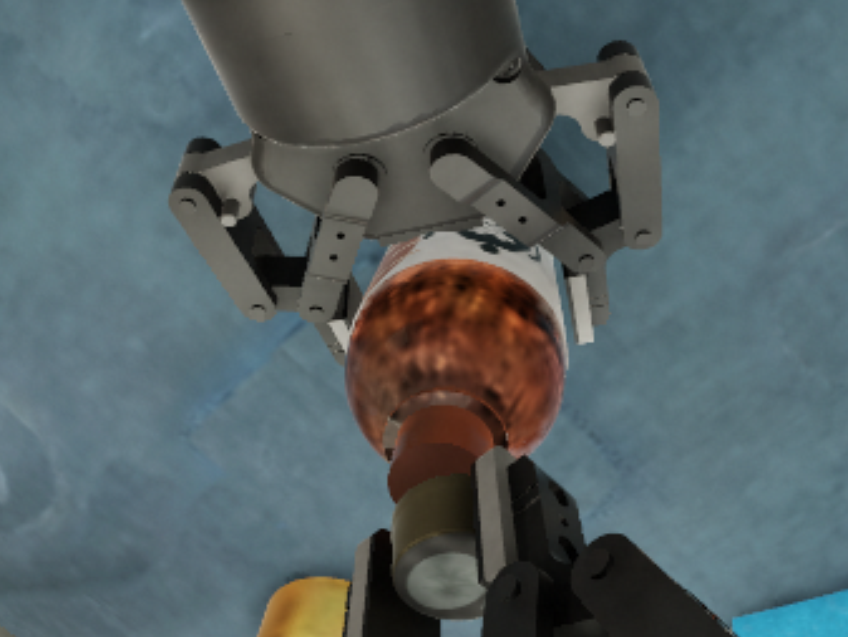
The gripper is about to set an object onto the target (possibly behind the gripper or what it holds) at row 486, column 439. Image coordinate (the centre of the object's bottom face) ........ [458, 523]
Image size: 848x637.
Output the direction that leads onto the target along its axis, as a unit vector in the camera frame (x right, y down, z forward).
[0.04, -0.50, 0.87]
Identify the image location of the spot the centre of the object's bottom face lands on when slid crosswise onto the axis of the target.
[436, 507]
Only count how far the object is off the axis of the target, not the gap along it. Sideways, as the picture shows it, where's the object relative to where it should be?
Too far right
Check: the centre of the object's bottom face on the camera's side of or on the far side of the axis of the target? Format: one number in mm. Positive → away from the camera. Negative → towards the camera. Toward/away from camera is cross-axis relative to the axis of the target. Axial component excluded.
4.1
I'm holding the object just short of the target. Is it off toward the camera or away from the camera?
It's off away from the camera.
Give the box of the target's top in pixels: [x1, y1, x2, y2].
[387, 442, 492, 525]
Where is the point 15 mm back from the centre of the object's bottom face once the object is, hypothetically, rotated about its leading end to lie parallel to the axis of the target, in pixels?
[453, 567]
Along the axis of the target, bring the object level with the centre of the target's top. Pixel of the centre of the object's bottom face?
[460, 502]
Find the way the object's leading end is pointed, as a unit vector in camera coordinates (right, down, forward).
[-0.04, -0.56, 0.83]
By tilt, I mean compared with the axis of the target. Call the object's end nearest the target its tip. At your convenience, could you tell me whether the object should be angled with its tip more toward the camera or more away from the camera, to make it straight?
Away
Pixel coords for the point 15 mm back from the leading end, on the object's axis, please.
[459, 571]
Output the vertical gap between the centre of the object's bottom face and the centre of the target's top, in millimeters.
8.2 mm
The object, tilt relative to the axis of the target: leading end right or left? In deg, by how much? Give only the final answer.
left, 5.1°
